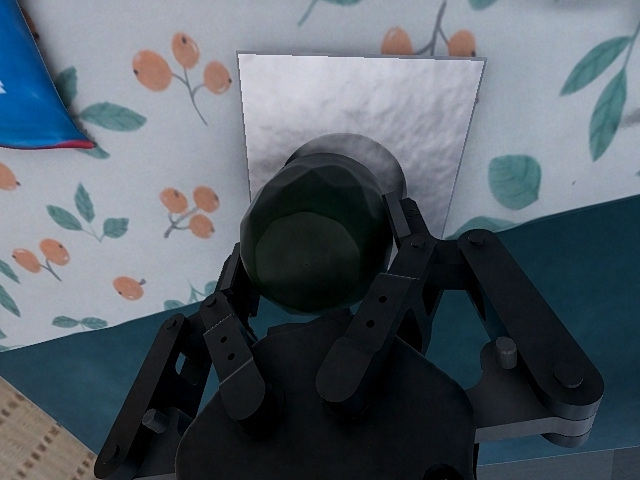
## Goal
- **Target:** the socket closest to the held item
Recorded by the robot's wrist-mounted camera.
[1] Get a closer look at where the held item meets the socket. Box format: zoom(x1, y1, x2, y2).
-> zoom(180, 60, 470, 350)
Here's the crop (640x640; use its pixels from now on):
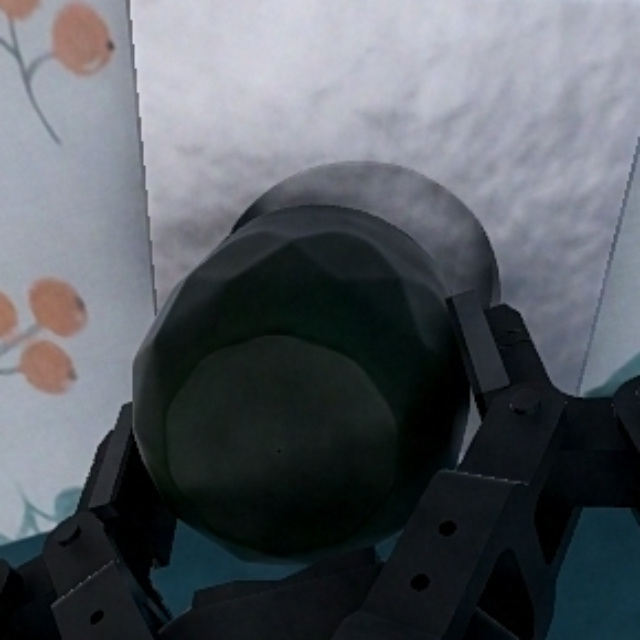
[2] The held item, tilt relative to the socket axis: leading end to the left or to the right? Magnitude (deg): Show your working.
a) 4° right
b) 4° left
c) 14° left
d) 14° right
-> Leading end at (318, 349)
50 mm back along its center line: (293, 414)
If it were straight, that would be at (310, 451)
The difference has a component of 17.7 px to the left
At about 4.7 px/mm, that's 17.7 / 4.7 = 3.8 mm
Its tail end leans asin(3.8 / 50) = 4° that way, so its leading end points to the right
So: a
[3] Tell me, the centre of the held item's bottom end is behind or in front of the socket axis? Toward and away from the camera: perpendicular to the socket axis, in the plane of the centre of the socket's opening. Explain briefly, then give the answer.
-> Leading end at (318, 349), socket at (355, 308)
Gap along the axis ≈ 9.5 mm
Pushed straight in, it lands at (319, 335)
Its miss has a component of 28.2 px away from the viewer
Scale that way ≈ 3.23 px/mm
Offset = 28.2 / 3.23 = 8.7 mm
So: Behind
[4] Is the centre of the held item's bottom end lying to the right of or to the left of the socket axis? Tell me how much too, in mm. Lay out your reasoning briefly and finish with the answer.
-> Leading end at (318, 349), socket at (355, 308)
Gap along the axis ≈ 9.5 mm
Pushed straight in, it lands at (319, 335)
Its miss has a component of 34.6 px to the left
Scale that way ≈ 3.5 px/mm
Offset = 34.6 / 3.5 = 9.9 mm
So: Left, 9.9 mm
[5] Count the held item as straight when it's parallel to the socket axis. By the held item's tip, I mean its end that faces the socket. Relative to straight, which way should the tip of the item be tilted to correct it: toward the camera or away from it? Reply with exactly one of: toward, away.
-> toward
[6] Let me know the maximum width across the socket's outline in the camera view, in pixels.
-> 286 px
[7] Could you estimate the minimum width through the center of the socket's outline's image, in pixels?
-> 266 px
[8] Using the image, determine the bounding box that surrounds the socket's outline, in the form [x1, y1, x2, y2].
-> [214, 161, 500, 428]
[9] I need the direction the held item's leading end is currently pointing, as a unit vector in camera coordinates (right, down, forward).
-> [0.12, -0.34, 0.93]
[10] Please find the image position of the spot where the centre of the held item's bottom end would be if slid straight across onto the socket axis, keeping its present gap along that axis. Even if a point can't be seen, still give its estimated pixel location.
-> (355, 321)
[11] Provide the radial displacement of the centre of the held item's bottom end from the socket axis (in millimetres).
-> 13.2 mm
